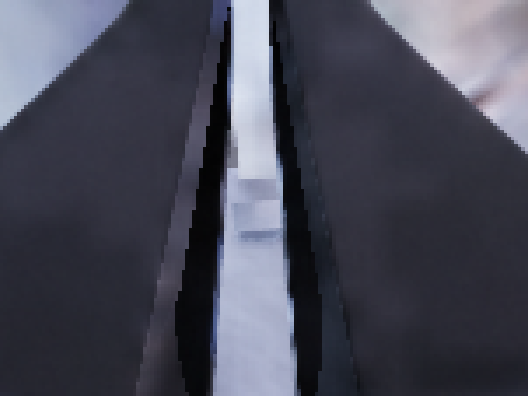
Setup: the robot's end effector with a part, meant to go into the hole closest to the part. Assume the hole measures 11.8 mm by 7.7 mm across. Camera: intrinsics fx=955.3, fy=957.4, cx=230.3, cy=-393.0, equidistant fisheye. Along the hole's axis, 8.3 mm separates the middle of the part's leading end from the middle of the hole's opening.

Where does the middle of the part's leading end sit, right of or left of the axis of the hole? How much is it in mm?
left, 2.0 mm
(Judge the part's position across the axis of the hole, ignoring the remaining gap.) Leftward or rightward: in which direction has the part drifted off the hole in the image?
Leftward
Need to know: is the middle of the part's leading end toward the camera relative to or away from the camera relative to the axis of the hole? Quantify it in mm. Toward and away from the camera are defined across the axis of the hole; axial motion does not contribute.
away, 4.3 mm
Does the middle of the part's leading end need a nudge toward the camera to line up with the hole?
yes
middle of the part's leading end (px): [258, 173]
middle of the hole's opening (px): [270, 220]
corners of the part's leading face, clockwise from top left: [239, 168], [277, 167], [277, 177], [239, 178]
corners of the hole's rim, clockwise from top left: [231, 203], [304, 197], [310, 236], [235, 243]
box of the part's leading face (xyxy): [239, 167, 277, 178]
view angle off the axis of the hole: 28°
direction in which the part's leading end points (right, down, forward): [0.03, 0.92, 0.39]
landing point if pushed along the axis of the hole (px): [258, 197]
